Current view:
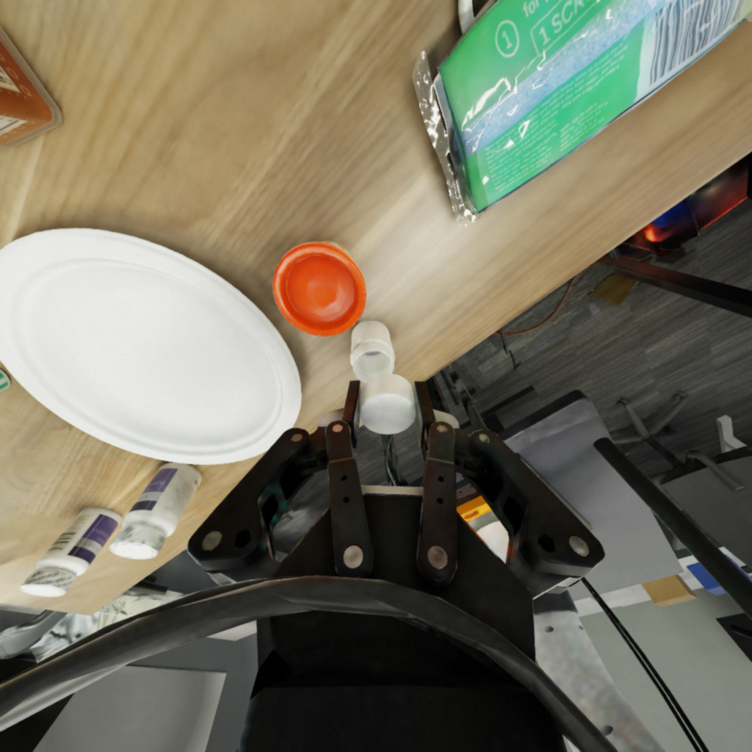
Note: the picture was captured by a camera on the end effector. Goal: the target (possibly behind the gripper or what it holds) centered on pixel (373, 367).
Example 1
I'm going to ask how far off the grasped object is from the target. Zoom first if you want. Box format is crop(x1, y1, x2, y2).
crop(310, 330, 430, 450)
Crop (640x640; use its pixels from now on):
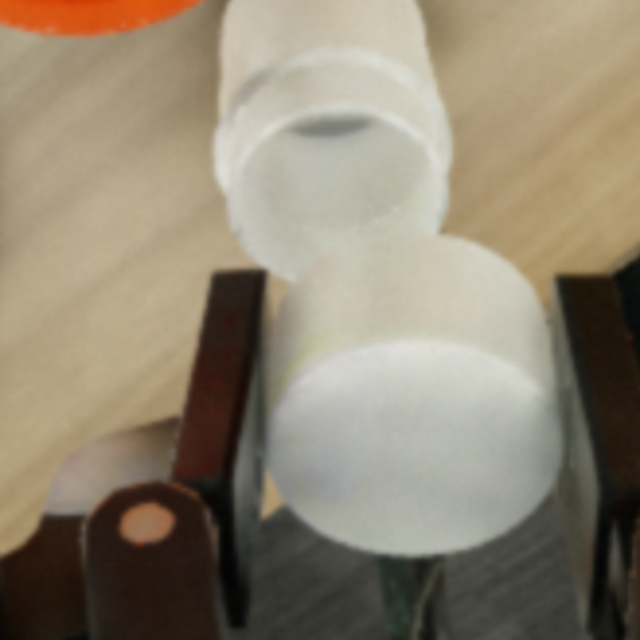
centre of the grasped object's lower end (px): [409, 341]
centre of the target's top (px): [337, 202]
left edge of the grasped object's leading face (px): [272, 350]
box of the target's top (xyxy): [226, 104, 448, 291]
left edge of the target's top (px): [225, 214]
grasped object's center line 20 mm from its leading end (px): [413, 463]
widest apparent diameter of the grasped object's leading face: 275 px
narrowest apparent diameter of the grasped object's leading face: 210 px
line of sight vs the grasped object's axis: 41°
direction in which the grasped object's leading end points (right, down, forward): [0.01, -0.60, 0.80]
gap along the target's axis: 26 mm
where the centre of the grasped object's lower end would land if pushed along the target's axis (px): [392, 217]
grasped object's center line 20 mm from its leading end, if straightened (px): [425, 460]
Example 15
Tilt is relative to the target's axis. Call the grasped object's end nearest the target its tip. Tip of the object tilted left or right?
Right
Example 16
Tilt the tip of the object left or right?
Left
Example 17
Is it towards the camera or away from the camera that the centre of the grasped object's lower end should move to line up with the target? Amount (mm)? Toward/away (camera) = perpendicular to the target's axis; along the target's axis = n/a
towards, 3 mm
